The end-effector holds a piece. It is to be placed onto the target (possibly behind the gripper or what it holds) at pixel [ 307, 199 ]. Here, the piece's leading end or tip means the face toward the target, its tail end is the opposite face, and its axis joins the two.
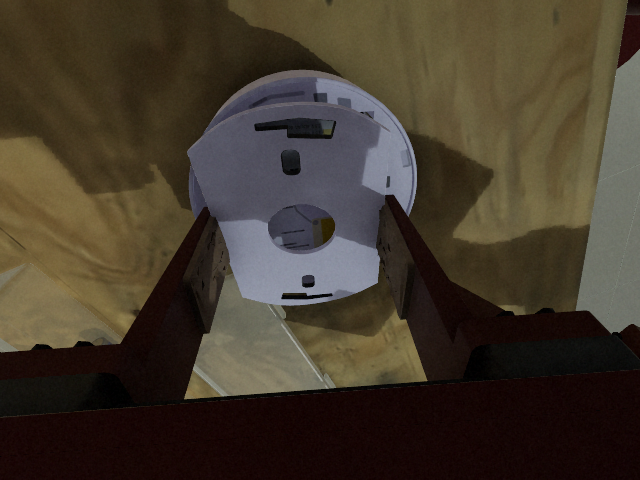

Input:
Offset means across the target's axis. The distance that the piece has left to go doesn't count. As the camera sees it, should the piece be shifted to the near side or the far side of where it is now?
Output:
the far side
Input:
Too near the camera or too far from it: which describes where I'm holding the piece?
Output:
Too near the camera.
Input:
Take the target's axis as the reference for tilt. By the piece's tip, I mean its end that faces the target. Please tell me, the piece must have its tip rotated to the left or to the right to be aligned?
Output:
To the left.
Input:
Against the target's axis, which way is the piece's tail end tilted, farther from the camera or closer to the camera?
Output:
farther
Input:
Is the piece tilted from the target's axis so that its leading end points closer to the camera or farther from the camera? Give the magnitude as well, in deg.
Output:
closer, 10°
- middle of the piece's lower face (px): (300, 227)
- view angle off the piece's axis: 43°
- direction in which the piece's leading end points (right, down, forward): [-0.06, -0.71, 0.71]
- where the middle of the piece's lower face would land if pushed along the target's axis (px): (296, 198)
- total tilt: 11°
